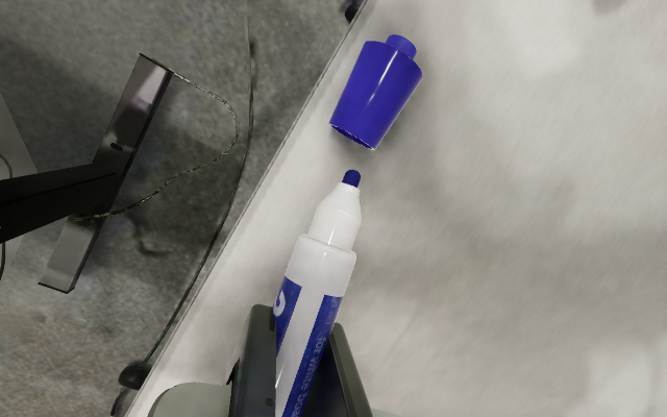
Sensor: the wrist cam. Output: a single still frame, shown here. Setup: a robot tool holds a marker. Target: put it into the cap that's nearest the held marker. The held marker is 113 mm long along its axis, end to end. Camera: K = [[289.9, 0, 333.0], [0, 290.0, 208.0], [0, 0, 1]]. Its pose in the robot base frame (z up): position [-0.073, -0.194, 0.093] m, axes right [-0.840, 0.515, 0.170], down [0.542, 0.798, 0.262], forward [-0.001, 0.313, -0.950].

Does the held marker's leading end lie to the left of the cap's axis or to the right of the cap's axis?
Right

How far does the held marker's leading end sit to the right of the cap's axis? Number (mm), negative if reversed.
5.5

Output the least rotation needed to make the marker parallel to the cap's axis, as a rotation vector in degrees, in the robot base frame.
[-7, 13, -6]

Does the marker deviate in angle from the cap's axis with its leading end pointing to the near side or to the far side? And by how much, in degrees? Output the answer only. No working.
13° to the far side

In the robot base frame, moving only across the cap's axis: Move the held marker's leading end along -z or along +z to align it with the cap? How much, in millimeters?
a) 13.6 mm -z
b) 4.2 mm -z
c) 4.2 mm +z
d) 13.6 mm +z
b

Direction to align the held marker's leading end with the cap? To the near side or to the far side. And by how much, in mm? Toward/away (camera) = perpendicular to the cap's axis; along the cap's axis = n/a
Can't tell exactly from this view: probably between 5.0 mm to the near side and 8.0 mm to the far side. A closer look or another angle would help.

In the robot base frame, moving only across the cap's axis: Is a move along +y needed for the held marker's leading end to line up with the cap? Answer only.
No

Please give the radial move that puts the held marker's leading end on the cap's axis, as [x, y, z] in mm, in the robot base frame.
[2.2, -4.0, -4.2]

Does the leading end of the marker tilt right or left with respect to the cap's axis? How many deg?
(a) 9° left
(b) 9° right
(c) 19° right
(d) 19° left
a
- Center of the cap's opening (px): (351, 137)
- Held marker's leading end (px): (354, 170)
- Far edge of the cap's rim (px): (351, 139)
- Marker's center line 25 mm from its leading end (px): (325, 254)
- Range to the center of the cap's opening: 8.6 cm
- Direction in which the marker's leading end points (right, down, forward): [0.34, -0.94, 0.07]
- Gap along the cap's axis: 7.8 mm
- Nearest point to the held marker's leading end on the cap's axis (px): (338, 161)
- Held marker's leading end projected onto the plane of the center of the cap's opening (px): (368, 146)
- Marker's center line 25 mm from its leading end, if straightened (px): (312, 245)
